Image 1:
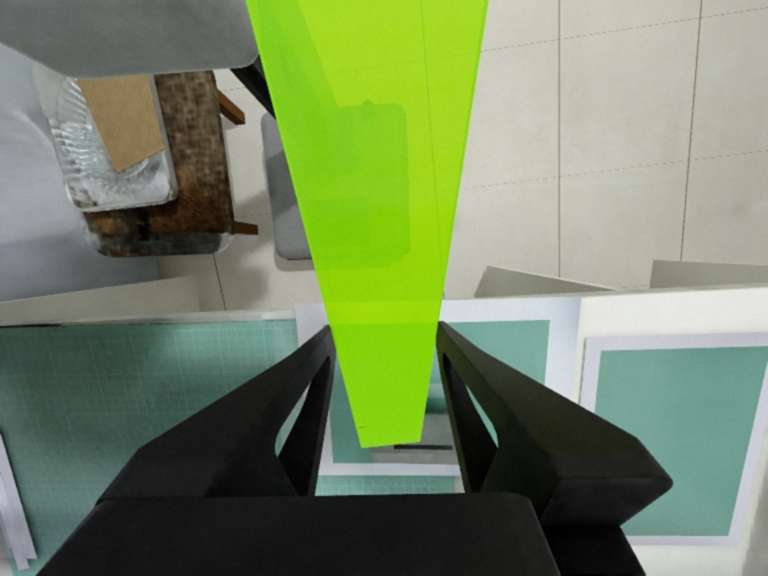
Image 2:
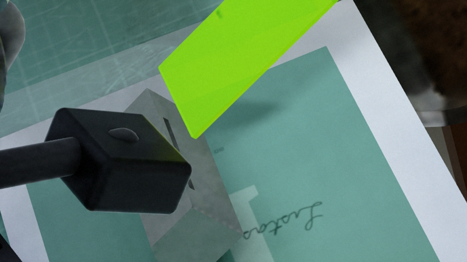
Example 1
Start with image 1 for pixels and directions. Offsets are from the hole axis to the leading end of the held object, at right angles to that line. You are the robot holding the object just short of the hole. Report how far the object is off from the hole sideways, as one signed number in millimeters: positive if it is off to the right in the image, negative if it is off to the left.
-27.3 mm

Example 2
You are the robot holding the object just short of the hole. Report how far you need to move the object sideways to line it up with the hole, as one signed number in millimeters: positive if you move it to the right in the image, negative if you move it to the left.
+27.3 mm

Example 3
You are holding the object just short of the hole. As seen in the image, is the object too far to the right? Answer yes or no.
No

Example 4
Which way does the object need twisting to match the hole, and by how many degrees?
Clockwise, 6.4°

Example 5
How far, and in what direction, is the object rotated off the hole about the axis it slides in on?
6.4 degrees counterclockwise

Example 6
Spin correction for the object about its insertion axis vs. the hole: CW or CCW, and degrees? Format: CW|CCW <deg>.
CW 6.4
